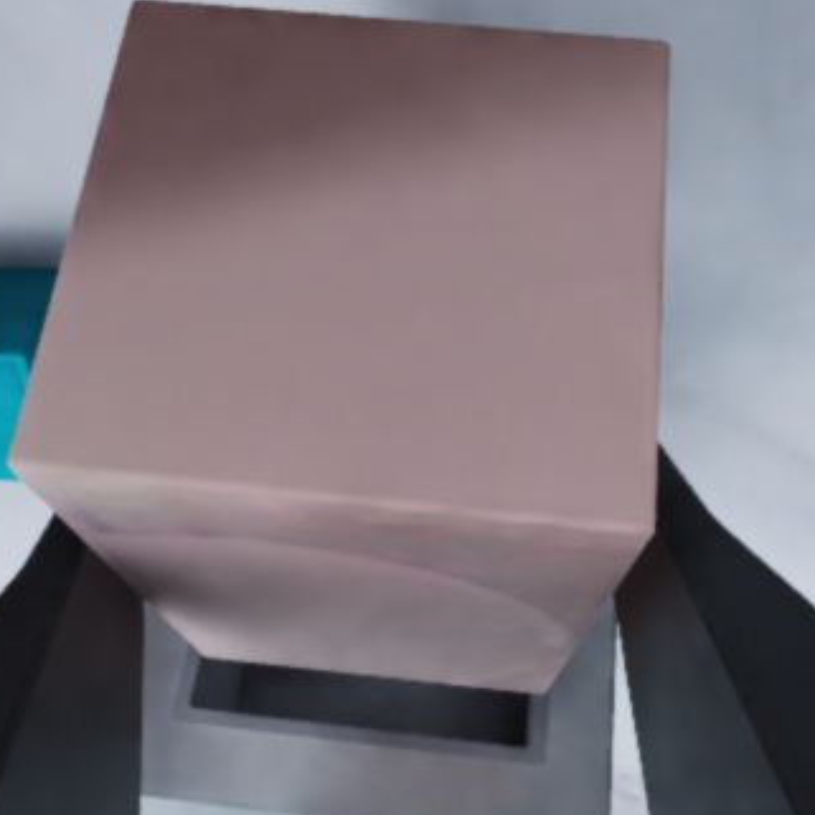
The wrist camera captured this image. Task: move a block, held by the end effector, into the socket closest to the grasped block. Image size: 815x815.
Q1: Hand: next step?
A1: Tilt the block's rear end 9° to the far side, pivoting on its leading end. Shift the block 3.7 mm left and 5.0 mm to the near side. Then slide it straight in.
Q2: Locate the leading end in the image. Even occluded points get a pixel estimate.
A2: [391, 521]
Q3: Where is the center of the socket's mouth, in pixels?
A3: [380, 577]
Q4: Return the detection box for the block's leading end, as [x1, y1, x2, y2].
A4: [202, 367, 564, 696]
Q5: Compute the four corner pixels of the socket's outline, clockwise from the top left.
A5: [254, 433], [551, 461], [530, 748], [188, 707]
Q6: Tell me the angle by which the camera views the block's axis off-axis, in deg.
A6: 17°
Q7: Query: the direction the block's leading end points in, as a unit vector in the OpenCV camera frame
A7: [0.01, 0.38, 0.93]
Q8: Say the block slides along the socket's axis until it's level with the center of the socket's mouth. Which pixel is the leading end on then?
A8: [395, 550]
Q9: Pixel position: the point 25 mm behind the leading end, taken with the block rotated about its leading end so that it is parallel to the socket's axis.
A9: [382, 454]
